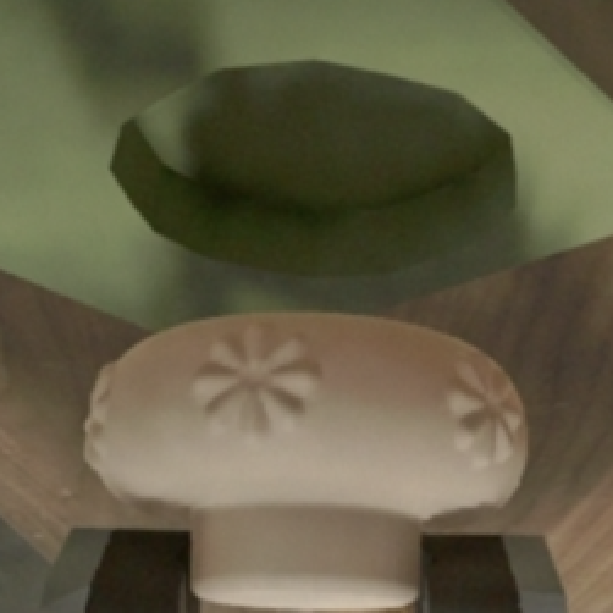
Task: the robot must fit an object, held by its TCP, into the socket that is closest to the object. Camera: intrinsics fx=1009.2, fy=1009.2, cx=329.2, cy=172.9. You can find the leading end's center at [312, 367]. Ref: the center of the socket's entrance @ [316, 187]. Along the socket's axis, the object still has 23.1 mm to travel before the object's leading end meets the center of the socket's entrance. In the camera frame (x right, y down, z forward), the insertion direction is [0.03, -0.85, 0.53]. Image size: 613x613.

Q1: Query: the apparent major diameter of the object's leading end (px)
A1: 375 px
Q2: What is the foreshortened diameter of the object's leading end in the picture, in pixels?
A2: 111 px
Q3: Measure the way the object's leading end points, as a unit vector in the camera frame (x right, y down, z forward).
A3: [0.03, -0.89, 0.46]
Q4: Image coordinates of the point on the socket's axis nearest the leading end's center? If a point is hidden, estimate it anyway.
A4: [309, 351]
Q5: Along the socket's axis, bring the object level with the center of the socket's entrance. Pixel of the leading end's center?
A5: [318, 207]
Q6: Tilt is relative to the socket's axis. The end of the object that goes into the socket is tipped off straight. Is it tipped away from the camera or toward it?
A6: toward
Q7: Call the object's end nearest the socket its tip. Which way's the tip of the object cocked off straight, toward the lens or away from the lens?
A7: Toward
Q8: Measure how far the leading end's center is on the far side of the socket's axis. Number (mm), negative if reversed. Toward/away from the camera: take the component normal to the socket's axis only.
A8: +5.2
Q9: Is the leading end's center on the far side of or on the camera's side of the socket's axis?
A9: far side
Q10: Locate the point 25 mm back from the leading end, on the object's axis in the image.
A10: [304, 581]
